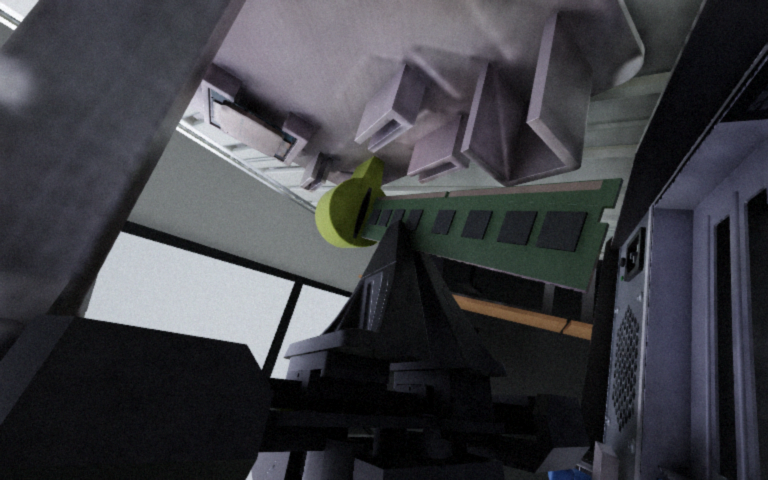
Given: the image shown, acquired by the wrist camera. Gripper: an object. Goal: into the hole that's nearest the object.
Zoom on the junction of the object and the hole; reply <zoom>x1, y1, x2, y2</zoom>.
<zoom>320, 100, 540, 320</zoom>
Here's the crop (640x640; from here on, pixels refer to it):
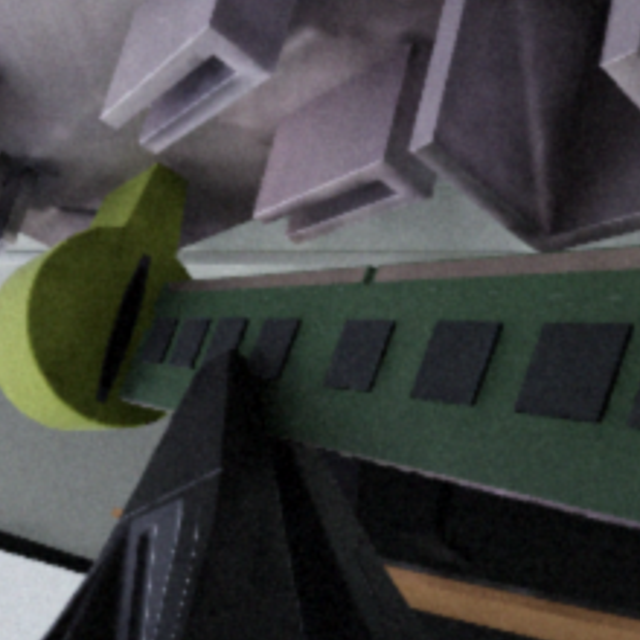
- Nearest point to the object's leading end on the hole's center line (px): (133, 324)
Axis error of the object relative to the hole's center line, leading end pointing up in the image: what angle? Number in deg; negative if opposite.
8
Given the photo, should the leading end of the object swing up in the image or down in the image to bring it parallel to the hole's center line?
Down
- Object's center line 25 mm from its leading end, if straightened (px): (201, 326)
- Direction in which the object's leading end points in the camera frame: [-0.48, -0.11, 0.87]
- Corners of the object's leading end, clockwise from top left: (163, 282), (168, 284), (122, 400), (117, 398)
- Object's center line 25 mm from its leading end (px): (195, 344)
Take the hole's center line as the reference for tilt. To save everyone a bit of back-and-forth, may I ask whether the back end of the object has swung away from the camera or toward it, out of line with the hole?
Toward
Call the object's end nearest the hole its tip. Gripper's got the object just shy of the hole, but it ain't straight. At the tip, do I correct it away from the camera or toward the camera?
Toward
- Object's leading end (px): (143, 341)
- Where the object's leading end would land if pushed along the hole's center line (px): (133, 343)
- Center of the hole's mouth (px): (123, 326)
